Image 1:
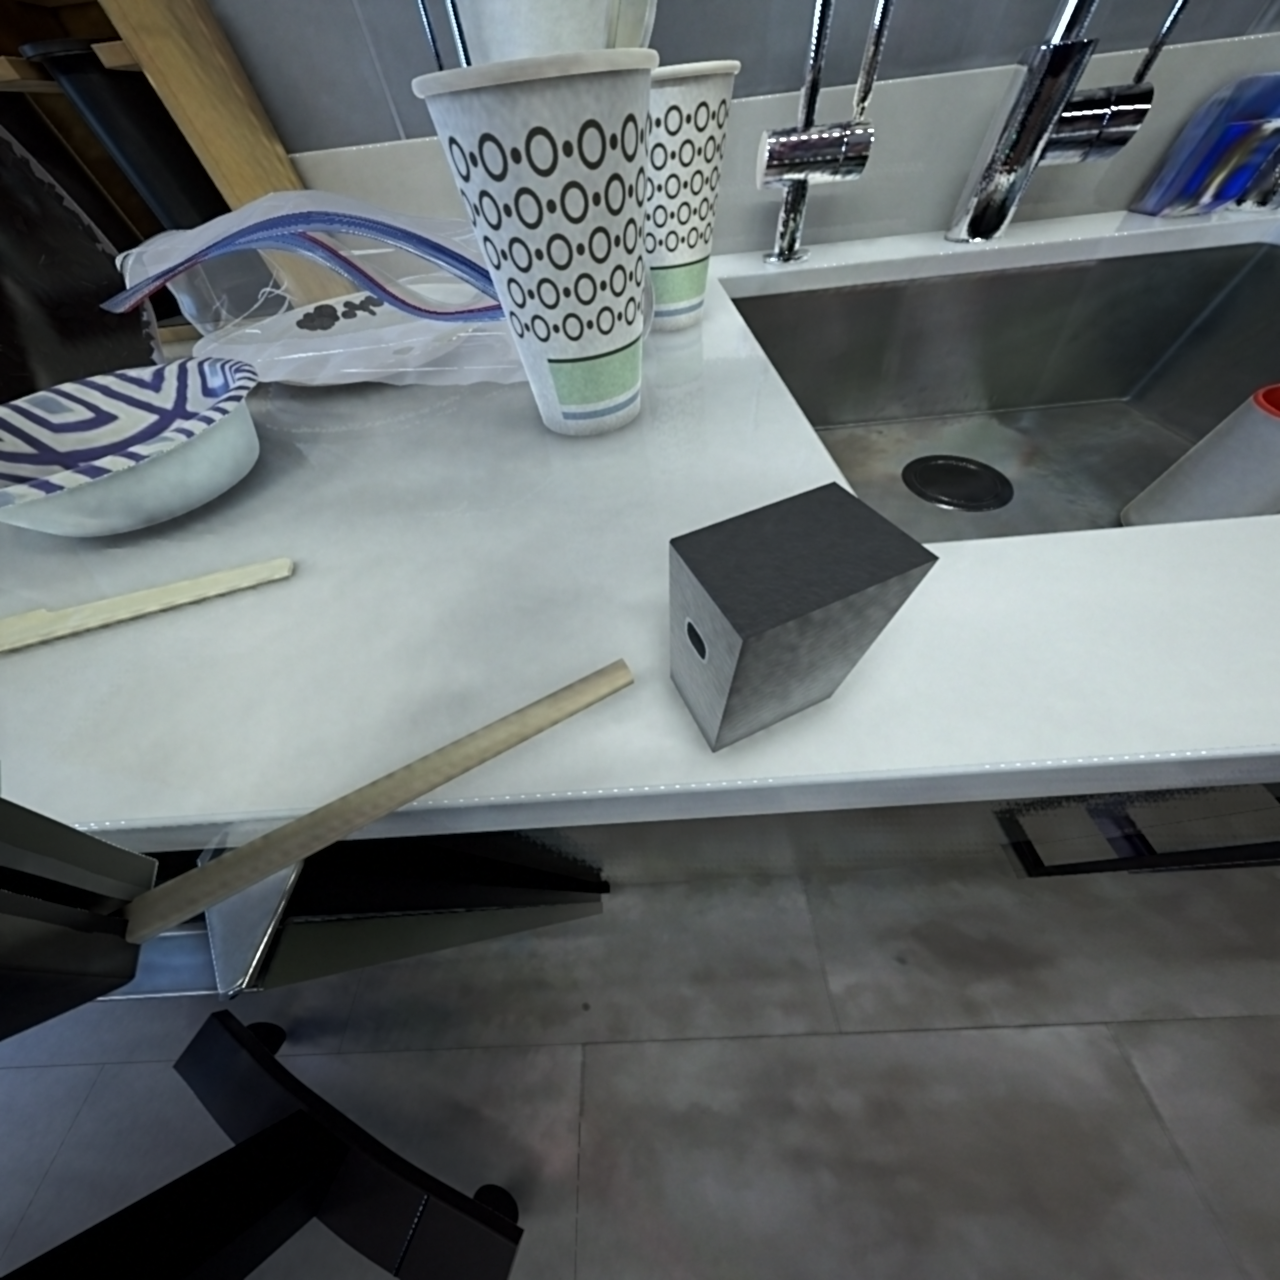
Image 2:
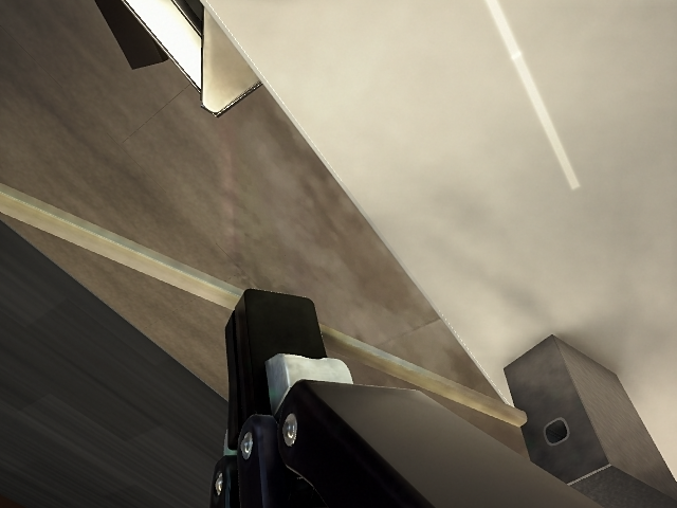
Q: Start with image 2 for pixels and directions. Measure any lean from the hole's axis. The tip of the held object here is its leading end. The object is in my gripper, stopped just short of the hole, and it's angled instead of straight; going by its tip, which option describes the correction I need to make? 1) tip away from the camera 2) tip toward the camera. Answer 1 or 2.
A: 1
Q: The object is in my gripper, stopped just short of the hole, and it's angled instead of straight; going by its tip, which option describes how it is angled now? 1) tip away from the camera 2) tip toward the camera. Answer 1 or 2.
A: 2
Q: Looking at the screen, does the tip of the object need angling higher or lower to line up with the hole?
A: Lower
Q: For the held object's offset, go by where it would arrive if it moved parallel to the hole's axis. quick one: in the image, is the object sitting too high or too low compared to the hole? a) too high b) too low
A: b
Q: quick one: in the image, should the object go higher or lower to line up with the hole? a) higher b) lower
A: a
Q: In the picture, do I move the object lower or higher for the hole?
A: Move it higher in the picture.
